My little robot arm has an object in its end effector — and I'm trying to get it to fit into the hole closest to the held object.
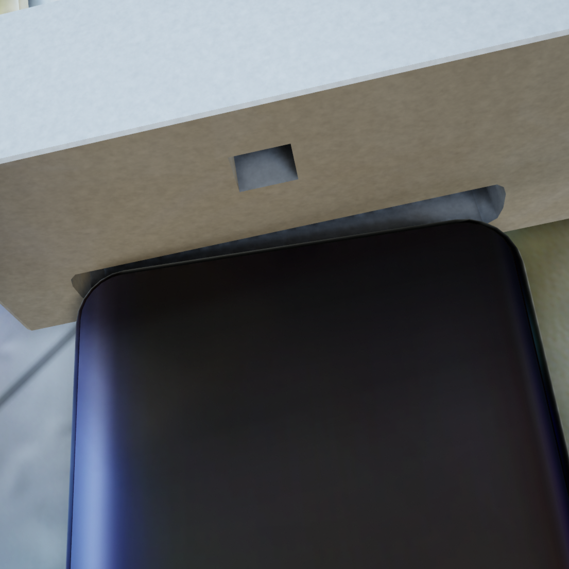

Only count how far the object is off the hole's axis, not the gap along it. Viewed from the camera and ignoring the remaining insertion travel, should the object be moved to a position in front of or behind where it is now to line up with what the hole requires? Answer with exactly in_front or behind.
behind
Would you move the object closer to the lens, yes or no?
No
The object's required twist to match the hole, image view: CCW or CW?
CW
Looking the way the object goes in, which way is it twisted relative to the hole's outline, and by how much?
Counterclockwise, 3°
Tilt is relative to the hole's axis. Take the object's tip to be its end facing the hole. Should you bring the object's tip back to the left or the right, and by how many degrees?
The left, 5°
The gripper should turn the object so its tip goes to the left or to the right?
So the tip goes to the left.
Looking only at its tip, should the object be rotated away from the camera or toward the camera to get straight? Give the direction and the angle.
Away from the camera, 4°
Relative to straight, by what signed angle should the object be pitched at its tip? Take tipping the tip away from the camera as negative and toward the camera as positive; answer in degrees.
-4°
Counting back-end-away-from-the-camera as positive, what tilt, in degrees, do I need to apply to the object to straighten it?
-4 degrees
